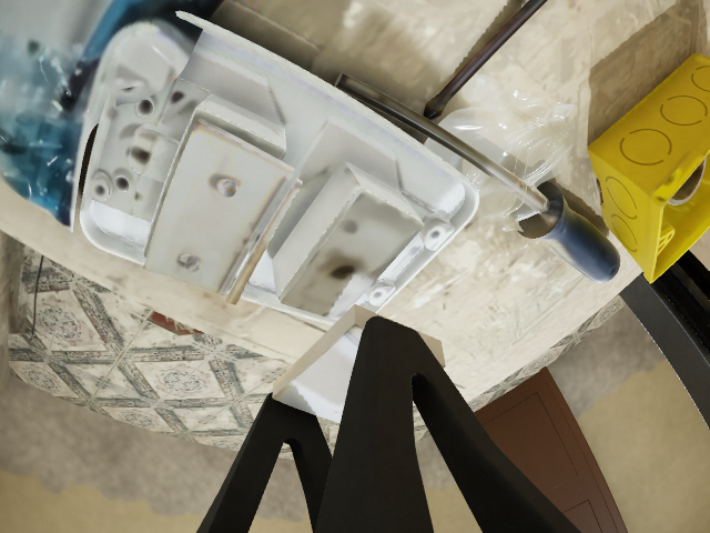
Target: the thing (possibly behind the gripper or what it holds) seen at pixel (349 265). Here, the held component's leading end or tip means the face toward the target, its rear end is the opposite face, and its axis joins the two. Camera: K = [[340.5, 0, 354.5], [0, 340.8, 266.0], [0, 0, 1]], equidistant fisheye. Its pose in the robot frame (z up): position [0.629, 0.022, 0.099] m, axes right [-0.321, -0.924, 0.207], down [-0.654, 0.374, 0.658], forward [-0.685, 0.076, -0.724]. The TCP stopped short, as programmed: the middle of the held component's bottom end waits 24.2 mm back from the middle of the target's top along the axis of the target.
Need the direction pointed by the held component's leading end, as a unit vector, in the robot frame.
[-0.07, -0.20, -0.98]
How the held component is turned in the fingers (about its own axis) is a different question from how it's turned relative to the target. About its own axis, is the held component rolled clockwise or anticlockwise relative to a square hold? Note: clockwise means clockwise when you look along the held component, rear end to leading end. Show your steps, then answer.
Across its leading end, its midline runs from [304, 351] to [389, 378]
Square in the fingers, that would run from [307, 348] to [386, 380]
So it's rolled about 6° anticlockwise
Answer: Anticlockwise
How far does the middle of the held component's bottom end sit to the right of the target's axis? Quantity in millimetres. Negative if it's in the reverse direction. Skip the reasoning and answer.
-7.2
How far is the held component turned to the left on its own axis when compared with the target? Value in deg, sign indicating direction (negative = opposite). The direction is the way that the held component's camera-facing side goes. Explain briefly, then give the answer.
Across its leading end, its midline runs from [304, 351] to [389, 378]
Matched to the target, that would run from [306, 349] to [388, 379]
So it's rolled about 3° to the left
Answer: 3
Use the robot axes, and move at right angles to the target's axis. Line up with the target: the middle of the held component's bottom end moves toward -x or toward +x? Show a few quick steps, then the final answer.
Move to the right ≈ 7.2 mm, along [-0.18, -0.98, 0.00]
Move further from the camera ≈ -14.5 mm, along [-0.98, 0.18, 0.00]
x: 7.2 × -0.18 + -14.5 × -0.98 = 12.9 mm
Answer: +x
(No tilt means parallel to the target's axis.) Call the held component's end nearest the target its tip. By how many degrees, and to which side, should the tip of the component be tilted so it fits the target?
12° to the left
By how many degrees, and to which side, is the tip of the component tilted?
12° to the right
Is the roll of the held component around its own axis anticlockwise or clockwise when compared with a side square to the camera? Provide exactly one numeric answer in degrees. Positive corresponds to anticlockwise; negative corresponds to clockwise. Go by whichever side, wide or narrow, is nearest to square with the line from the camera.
-31
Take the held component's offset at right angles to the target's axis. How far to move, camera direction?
14.5 mm toward the camera.
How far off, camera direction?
14.5 mm too far from the camera.
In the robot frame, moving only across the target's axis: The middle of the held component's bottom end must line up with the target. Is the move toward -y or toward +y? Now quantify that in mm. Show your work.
Move to the right ≈ 7.2 mm, along [-0.18, -0.98, 0.00]
Move further from the camera ≈ -14.5 mm, along [-0.98, 0.18, 0.00]
y: 7.2 × -0.98 + -14.5 × 0.18 = -9.7 mm
Answer: -y, 9.7 mm
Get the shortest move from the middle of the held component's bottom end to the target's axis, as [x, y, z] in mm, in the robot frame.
[12.9, -9.8, 0.0]
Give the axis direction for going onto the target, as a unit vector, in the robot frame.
[0.00, 0.00, -1.00]
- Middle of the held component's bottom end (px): [349, 366]
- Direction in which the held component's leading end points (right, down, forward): [0.00, -0.67, 0.74]
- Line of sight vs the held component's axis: 59 deg
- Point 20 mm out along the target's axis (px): [365, 317]
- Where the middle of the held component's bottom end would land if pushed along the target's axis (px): [334, 303]
